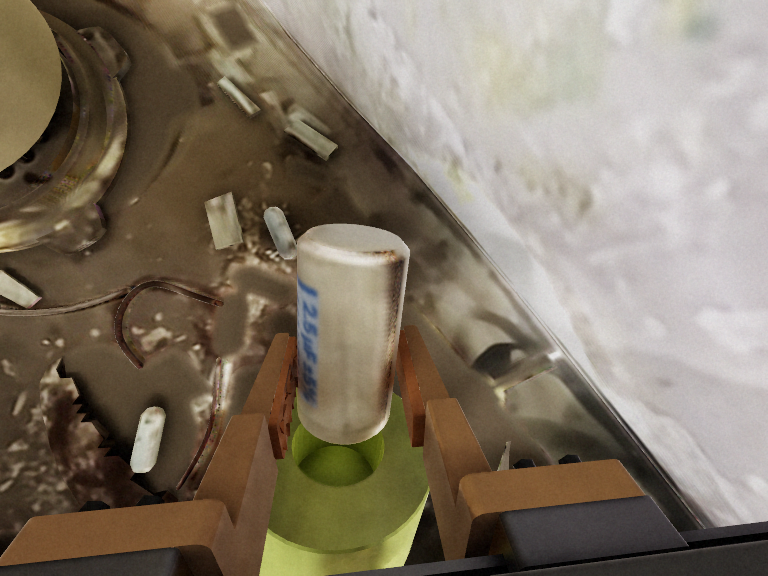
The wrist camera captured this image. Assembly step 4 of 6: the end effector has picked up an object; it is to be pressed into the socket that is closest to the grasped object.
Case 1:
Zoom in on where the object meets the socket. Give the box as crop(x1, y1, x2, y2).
crop(140, 226, 490, 576)
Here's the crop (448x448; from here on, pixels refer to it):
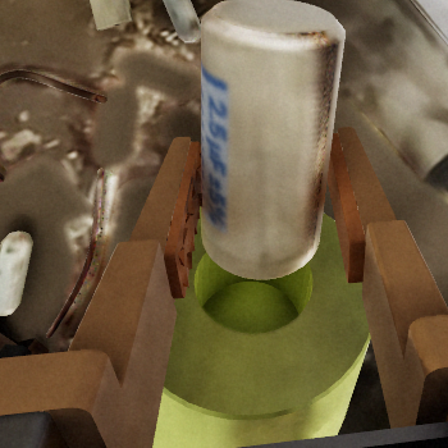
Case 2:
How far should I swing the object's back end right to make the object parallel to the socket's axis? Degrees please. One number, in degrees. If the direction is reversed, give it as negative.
1
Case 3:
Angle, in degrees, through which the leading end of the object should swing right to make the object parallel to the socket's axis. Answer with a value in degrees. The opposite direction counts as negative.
-1
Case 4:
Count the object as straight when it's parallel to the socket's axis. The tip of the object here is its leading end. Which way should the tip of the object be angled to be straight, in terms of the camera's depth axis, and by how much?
Away from the camera, 3°
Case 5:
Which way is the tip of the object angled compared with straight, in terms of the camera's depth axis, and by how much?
Toward the camera, 3°
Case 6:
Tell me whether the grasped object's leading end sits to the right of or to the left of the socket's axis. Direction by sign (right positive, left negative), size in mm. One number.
0.4
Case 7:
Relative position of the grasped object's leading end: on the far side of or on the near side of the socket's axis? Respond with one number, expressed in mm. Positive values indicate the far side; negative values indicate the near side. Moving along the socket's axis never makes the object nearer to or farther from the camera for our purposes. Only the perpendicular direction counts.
0.0
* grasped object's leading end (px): (261, 234)
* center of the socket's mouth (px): (254, 276)
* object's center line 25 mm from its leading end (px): (268, 153)
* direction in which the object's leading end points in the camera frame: [-0.12, 0.90, 0.41]
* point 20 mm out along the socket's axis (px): (261, 223)
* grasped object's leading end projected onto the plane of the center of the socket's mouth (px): (256, 276)
